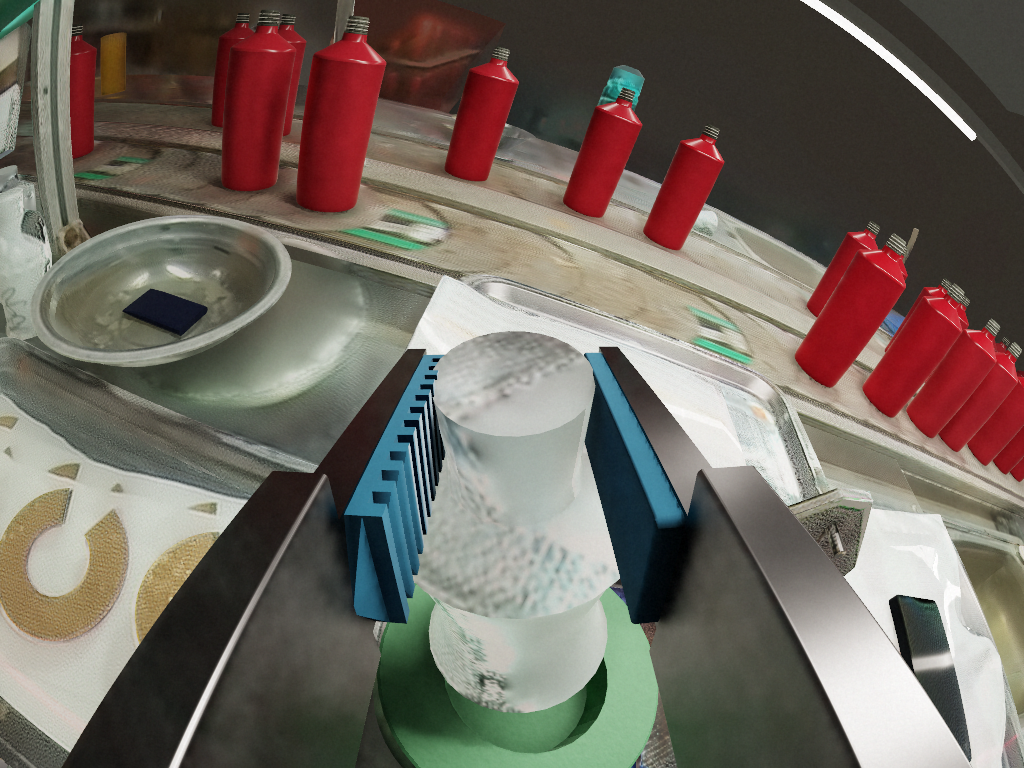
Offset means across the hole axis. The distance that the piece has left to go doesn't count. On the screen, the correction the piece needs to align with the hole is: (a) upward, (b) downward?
(b) downward
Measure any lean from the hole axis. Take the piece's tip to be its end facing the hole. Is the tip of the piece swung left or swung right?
It's swung right.
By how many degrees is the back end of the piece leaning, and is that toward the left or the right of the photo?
18°, toward the left.
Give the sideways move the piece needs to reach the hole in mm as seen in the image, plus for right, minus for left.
+11.7 mm
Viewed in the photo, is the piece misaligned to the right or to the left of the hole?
Left
